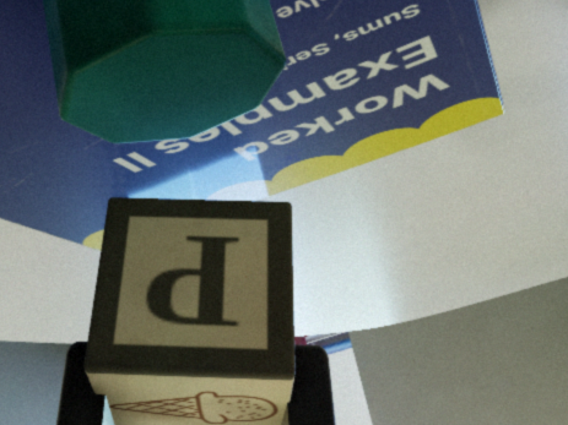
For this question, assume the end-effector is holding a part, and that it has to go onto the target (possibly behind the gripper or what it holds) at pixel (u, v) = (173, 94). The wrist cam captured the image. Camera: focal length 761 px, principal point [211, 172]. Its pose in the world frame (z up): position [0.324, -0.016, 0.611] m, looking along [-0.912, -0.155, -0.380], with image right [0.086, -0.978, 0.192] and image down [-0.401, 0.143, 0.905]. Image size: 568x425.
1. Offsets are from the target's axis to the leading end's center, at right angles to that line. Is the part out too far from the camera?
Yes
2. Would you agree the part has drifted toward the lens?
No
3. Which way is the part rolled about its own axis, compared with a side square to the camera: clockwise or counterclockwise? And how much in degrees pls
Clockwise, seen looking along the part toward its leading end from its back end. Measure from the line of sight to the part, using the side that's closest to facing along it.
counterclockwise, 3°
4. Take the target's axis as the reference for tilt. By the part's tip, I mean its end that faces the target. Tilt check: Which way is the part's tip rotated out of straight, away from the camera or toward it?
The tip is rotated 14° away from the camera.
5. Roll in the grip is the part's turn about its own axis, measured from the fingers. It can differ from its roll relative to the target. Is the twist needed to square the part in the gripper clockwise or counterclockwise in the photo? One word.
clockwise
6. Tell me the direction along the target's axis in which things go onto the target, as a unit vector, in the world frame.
[0.00, 0.00, -1.00]
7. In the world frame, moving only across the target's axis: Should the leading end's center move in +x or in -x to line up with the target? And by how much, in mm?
+x, 8.6 mm
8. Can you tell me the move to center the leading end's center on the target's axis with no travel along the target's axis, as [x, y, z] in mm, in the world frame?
[8.6, 0.8, 0.0]
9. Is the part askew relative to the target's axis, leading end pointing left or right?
right
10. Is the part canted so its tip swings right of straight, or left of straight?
Right
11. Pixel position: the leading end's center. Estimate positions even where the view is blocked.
[202, 247]
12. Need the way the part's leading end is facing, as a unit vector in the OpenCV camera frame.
[0.04, -0.81, 0.58]
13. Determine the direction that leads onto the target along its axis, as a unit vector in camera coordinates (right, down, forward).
[-0.19, -0.90, 0.38]
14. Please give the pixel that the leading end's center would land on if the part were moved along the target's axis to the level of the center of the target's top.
[176, 116]
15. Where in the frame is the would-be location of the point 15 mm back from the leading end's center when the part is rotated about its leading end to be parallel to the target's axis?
[219, 332]
